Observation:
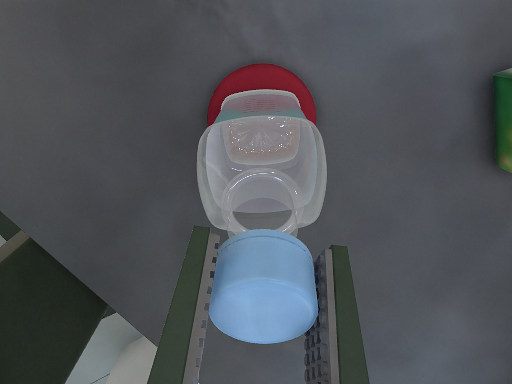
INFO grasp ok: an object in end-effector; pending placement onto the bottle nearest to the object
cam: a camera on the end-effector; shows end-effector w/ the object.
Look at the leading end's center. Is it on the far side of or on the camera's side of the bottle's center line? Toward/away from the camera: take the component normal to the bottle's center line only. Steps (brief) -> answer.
Leading end at (263, 264), bottle at (262, 207)
Gap along the axis ≈ 30.3 mm
Pushed straight on, it lands at (262, 218)
Its miss has a component of 10.9 px away from the camera
Scale that way ≈ 2.2 px/mm
Offset = 10.9 / 2.2 = 5.0 mm
=> Far side

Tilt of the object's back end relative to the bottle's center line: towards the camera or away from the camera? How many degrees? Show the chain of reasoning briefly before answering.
Leading end at (263, 264)
10 mm back along its center line: (263, 289)
If it were straight, that would be at (263, 284)
The difference has a component of 5.7 px away from the camera
At about 2.67 px/mm, that's 5.7 / 2.67 = 2.1 mm
Its back end leans asin(2.1 / 10) = 12° that way, so its leading end points towards the camera
=> 12° away

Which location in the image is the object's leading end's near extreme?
(262, 228)

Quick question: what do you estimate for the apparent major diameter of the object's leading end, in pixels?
98

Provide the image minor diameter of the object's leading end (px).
66

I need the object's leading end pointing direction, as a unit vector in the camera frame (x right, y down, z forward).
[0.03, -0.60, 0.80]

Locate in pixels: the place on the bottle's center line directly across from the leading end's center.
(262, 251)
